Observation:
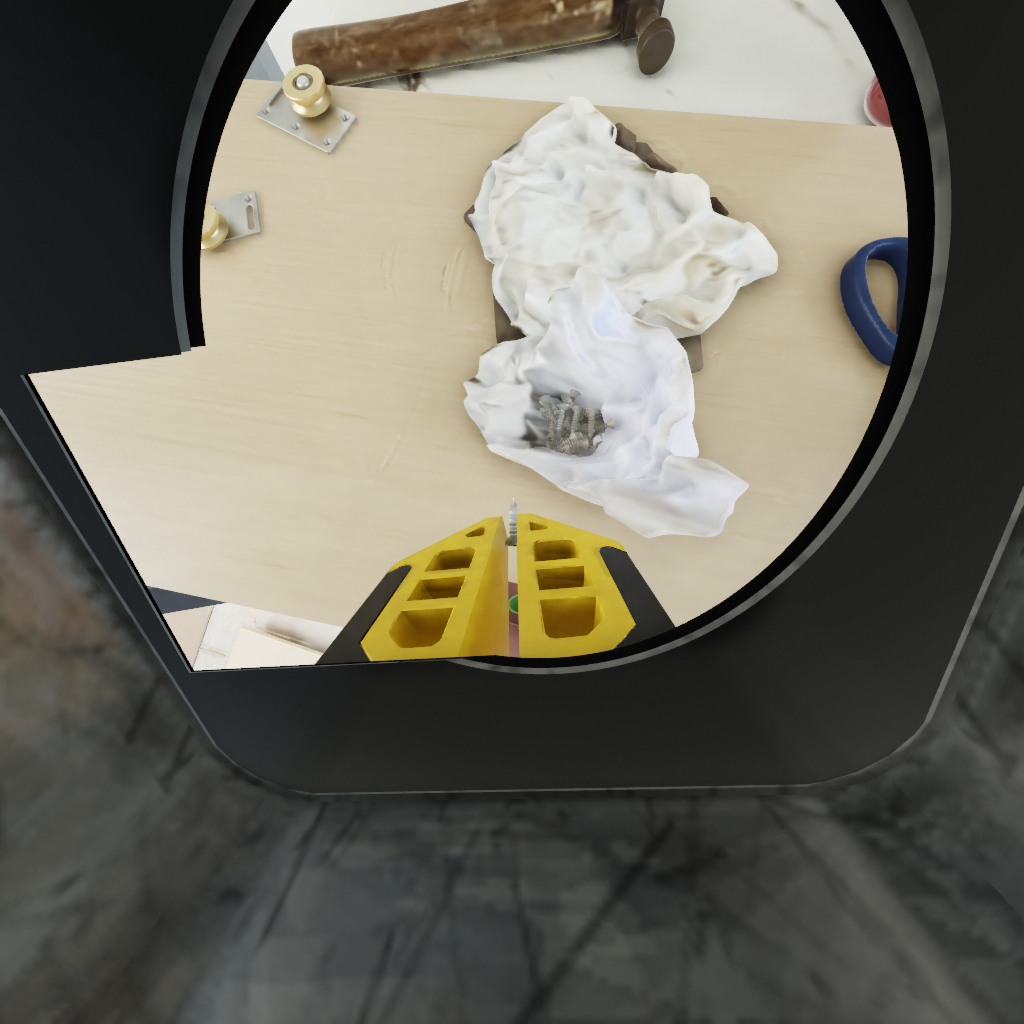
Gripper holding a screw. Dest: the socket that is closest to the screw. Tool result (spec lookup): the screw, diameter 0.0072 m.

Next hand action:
Tilt the screw's tail end 2° to the left and 11° toward the viewer, pivoting on its leading end. Shift the screw 2.5 mm to the right and 5.4 mm away from the viewer. Then slide it straight in.
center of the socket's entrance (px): (523, 603)
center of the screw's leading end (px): (513, 545)
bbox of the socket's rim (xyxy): [509, 595, 537, 612]
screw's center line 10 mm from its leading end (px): (513, 516)
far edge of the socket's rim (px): (522, 595)
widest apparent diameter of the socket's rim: 28 px
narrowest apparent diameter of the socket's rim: 18 px
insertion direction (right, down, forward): [0.05, 0.93, 0.37]
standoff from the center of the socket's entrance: 28.9 mm
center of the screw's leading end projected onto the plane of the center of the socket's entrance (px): (517, 613)
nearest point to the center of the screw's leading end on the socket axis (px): (520, 537)
